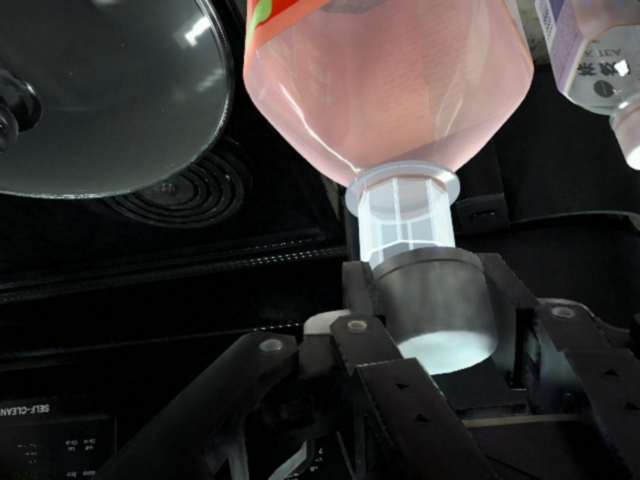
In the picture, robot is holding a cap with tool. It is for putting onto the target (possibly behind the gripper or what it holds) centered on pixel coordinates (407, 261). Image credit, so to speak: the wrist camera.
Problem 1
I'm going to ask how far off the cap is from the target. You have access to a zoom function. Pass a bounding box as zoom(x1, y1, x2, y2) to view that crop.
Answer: zoom(300, 200, 520, 420)
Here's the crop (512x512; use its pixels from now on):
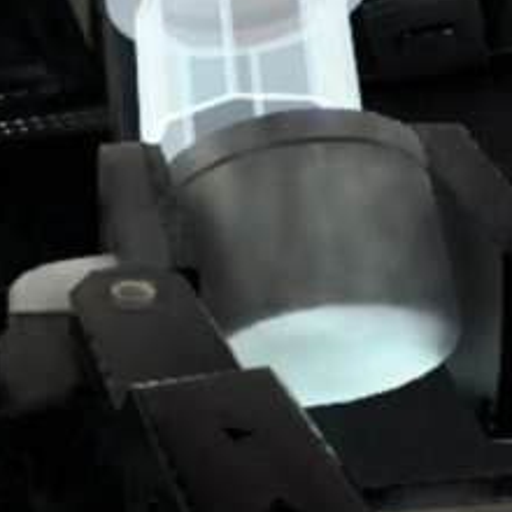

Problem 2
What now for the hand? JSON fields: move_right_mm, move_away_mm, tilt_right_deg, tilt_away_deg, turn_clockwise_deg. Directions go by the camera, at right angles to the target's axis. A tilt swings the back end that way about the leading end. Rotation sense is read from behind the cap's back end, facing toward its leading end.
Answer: {"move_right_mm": -4.1, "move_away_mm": -1.4, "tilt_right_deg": -4, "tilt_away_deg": 5, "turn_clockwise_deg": 0}
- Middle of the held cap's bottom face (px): x=288, y=176
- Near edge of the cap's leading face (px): x=280, y=104
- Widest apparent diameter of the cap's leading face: 271 px
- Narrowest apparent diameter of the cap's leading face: 131 px
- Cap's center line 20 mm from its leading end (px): x=318, y=330
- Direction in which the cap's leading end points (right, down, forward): [-0.07, -0.82, 0.57]
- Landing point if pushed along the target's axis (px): x=284, y=145
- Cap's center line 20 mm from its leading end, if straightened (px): x=306, y=337
